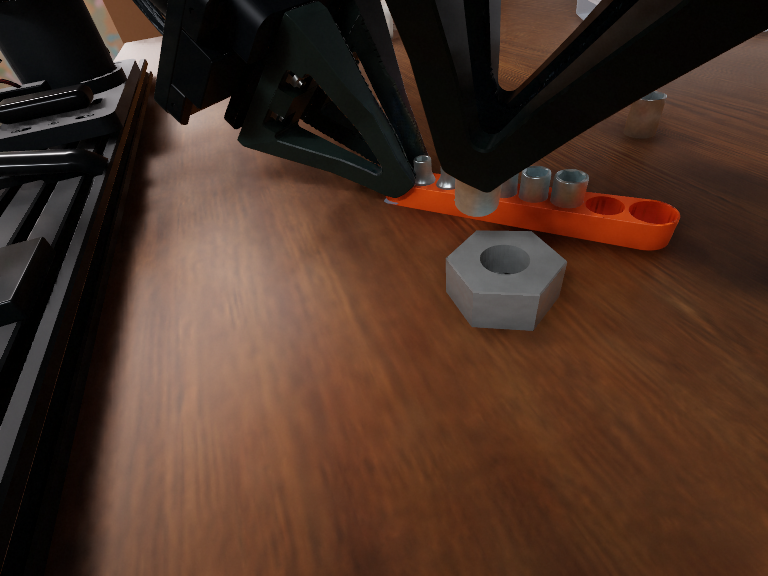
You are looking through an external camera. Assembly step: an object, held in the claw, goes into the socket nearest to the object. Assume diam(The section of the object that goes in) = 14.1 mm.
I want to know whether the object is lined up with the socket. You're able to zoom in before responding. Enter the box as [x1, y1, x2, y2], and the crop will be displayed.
[350, 120, 550, 320]
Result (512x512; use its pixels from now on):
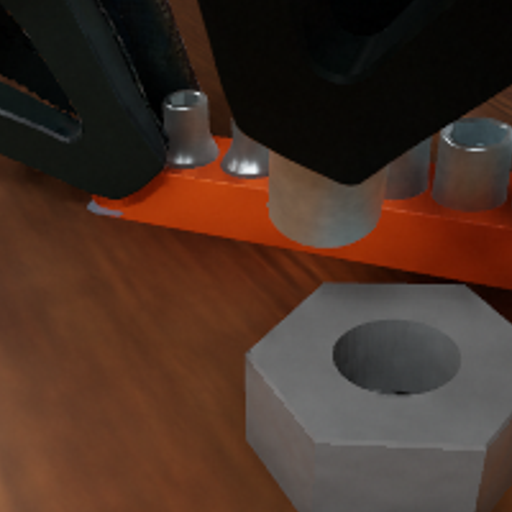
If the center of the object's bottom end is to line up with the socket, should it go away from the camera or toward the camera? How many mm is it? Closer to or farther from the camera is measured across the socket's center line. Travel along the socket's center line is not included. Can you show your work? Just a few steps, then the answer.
Leading end at [323, 208], socket at [396, 355]
Gap along the axis ≈ 19.1 mm
Pushed straight in, it lands at [318, 332]
Its miss has a component of 19.4 px away from the camera
Scale that way ≈ 4.56 px/mm
Offset = 19.4 / 4.56 = 4.3 mm
Final answer: toward, 4.3 mm
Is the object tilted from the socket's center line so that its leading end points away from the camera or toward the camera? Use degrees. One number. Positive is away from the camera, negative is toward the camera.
16
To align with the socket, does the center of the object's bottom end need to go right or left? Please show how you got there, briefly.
Leading end at [323, 208], socket at [396, 355]
Gap along the axis ≈ 19.1 mm
Pushed straight in, it lands at [318, 332]
Its miss has a component of 79.2 px left
Scale that way ≈ 7.75 px/mm
Offset = 79.2 / 7.75 = 10.2 mm
Final answer: right
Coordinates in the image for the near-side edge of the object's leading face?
[318, 250]
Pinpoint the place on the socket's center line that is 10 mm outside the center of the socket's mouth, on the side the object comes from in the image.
[402, 292]
